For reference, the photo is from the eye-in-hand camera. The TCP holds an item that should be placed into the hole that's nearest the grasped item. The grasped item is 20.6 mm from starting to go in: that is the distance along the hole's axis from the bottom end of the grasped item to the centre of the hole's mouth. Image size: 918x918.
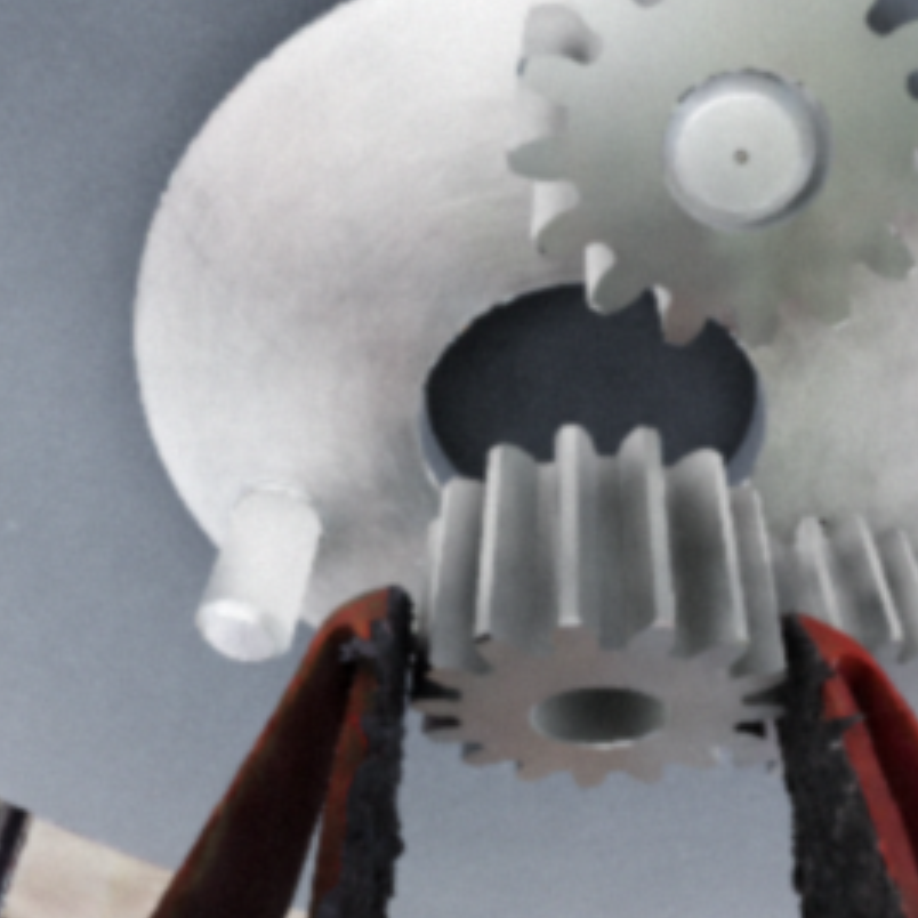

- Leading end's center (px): [597, 540]
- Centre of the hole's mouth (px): [593, 437]
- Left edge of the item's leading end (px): [432, 544]
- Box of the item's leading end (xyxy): [430, 422, 762, 626]
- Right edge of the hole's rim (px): [766, 430]
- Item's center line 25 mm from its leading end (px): [600, 718]
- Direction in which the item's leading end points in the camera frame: [0.05, -0.75, 0.66]
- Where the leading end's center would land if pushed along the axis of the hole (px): [593, 437]
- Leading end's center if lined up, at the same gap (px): [597, 540]
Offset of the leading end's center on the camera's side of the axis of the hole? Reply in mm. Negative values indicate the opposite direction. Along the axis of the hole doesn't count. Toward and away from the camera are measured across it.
0
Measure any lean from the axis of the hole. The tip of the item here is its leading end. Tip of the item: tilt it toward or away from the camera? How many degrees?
Away, 7°
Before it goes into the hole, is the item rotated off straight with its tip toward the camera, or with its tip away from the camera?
It's rotated with its tip toward the camera.
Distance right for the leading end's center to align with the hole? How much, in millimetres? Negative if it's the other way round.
0
